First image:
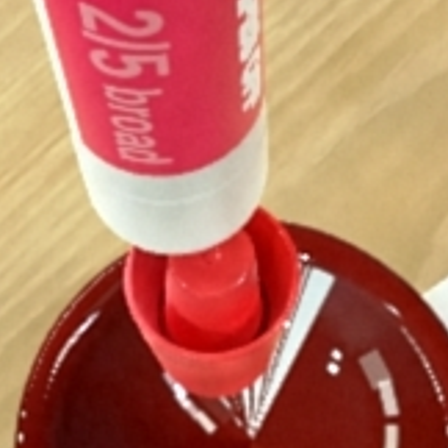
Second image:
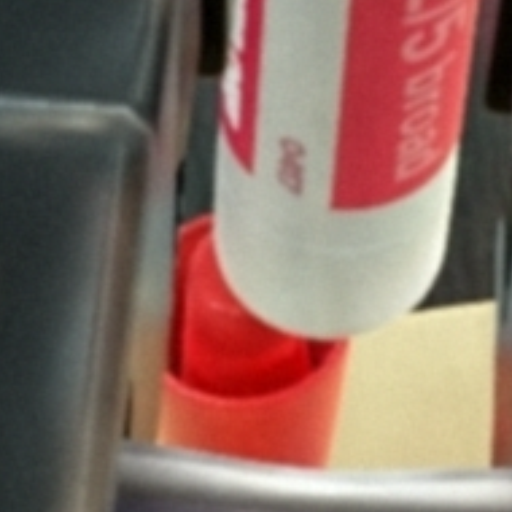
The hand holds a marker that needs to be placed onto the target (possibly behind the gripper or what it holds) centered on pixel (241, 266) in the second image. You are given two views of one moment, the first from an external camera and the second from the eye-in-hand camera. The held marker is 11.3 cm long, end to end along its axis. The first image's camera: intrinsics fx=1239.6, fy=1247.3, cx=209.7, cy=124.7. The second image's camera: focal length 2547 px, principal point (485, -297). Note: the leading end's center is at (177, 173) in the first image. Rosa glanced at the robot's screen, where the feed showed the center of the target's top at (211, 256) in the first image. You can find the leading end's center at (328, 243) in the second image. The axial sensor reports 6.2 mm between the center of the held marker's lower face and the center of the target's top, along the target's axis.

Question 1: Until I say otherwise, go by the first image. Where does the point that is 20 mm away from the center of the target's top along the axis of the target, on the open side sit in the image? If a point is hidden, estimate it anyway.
(207, 179)
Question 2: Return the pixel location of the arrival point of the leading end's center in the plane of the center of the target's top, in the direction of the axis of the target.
(180, 196)
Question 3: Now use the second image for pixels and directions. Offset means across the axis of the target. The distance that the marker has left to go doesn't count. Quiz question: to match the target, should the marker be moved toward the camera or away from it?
Away from it
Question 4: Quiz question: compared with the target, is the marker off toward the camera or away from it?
Toward it
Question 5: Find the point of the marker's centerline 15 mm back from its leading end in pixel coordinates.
(339, 130)
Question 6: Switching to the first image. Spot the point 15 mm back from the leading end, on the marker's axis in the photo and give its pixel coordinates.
(166, 99)
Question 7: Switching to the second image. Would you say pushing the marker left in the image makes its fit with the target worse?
No
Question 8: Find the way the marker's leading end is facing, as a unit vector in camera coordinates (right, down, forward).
[-0.10, 0.71, 0.69]
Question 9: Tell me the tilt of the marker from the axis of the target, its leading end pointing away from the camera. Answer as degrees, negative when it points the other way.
+1.2
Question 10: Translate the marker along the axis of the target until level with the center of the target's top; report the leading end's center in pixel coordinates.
(328, 288)
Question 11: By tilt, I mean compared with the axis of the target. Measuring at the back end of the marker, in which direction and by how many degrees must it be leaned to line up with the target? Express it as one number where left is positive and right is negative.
+2.9°
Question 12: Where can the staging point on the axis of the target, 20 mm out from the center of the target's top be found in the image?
(236, 114)
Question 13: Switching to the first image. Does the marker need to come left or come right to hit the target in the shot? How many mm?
Right, 2.7 mm
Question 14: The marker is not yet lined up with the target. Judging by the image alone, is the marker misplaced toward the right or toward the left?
Toward the left
